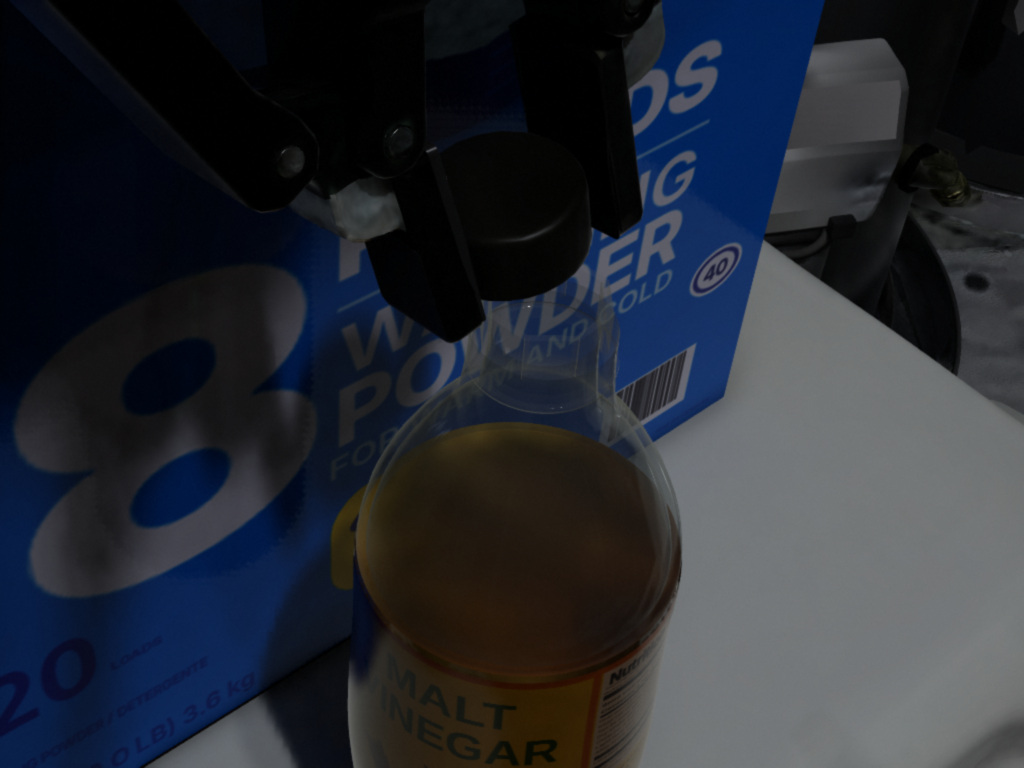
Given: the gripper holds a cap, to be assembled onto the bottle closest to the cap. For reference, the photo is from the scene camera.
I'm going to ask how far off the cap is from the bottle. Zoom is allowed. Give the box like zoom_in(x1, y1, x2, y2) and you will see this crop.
zoom_in(330, 110, 720, 500)
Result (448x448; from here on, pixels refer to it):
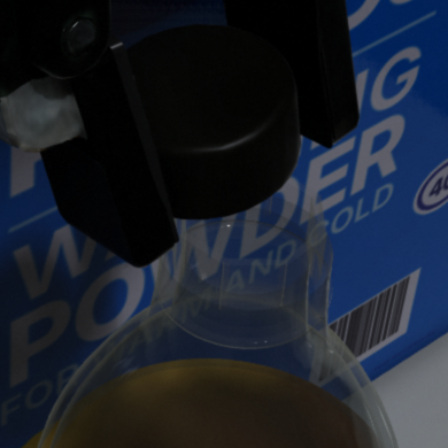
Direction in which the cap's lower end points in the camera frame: [0.07, 0.65, 0.76]
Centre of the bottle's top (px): (249, 213)
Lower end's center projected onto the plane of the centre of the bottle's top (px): (198, 195)
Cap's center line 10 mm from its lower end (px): (197, 100)
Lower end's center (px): (202, 149)
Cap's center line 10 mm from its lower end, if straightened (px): (207, 97)
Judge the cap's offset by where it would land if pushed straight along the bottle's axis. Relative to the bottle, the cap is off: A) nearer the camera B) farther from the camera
B
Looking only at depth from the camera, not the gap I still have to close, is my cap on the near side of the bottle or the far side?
It's on the far side.
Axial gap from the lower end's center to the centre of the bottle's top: 9.3 mm
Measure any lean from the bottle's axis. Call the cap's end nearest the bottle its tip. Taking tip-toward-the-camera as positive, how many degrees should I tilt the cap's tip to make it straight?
6 degrees
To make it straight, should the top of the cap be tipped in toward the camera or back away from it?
It should be tipped 6 degrees back away from the camera.
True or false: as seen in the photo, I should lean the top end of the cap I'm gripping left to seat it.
False
